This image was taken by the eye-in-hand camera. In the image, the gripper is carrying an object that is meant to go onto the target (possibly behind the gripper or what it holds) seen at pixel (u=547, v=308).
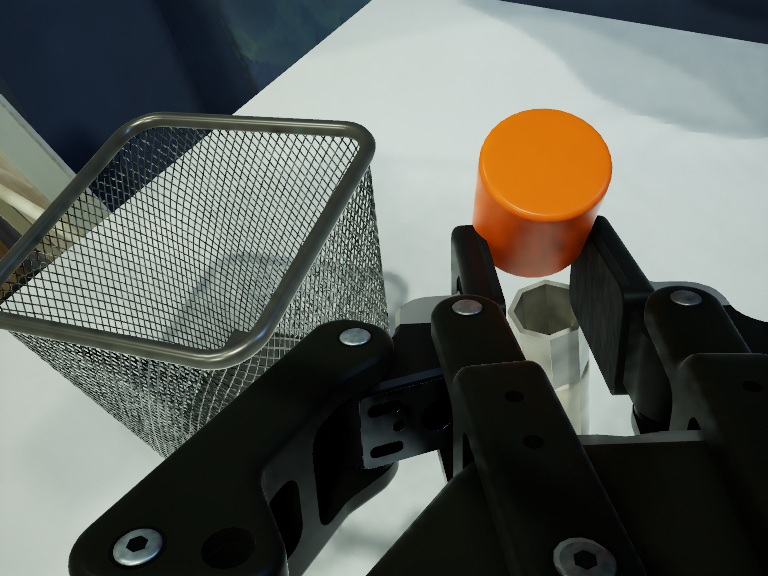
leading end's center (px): (528, 227)
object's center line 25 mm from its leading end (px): (544, 165)
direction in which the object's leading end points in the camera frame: [0.05, 0.39, 0.92]
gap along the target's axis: 30.7 mm
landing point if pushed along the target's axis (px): (538, 318)
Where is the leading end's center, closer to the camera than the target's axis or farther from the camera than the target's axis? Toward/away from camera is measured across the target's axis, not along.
closer
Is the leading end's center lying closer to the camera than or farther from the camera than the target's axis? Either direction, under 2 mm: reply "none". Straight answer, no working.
closer
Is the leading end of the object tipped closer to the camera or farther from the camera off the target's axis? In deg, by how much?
farther, 19 degrees
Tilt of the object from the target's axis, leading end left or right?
left
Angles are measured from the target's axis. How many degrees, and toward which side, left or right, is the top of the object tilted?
10 degrees, right
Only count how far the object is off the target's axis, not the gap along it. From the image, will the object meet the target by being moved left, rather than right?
No
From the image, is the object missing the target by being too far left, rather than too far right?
Yes
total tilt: 21 degrees
